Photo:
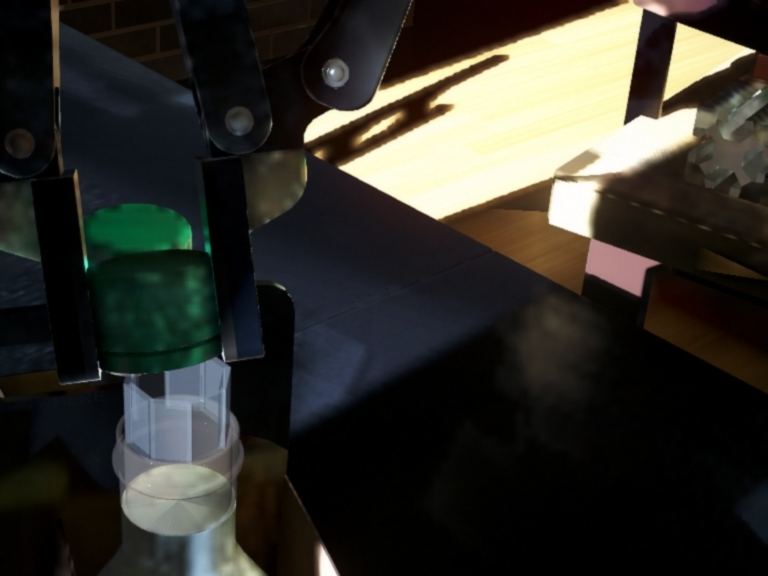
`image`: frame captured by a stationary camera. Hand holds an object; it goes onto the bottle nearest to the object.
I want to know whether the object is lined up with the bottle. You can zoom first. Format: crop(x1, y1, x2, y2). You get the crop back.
crop(50, 250, 270, 470)
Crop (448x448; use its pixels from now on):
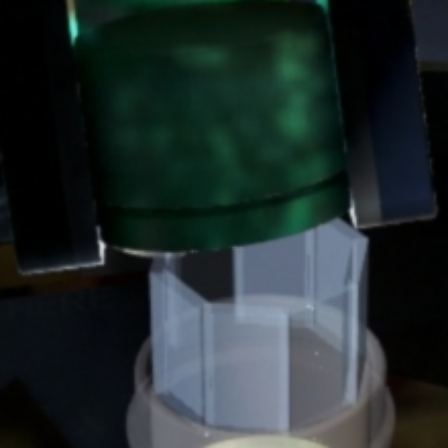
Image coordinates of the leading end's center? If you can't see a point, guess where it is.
[225, 210]
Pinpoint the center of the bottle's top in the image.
[258, 255]
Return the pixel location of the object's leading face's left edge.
[88, 227]
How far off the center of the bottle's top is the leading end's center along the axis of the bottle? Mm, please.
5.6 mm
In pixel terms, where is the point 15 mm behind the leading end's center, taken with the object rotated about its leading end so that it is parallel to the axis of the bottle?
[223, 70]
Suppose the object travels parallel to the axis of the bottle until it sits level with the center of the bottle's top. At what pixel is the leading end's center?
[226, 261]
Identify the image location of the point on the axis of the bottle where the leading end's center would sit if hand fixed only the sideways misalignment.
[258, 204]
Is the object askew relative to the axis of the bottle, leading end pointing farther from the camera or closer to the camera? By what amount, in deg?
Closer, 17 degrees
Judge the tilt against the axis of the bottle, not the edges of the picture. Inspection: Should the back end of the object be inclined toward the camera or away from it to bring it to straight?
The back end should be inclined 17° toward the camera.
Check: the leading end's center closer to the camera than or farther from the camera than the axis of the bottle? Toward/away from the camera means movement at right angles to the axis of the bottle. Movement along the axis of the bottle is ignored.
Closer
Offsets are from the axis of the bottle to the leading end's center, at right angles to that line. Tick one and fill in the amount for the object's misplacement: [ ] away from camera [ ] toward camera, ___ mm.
Toward camera, 0.9 mm
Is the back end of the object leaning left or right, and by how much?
Left, 6°
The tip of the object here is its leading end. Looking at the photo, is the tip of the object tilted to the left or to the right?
To the right.
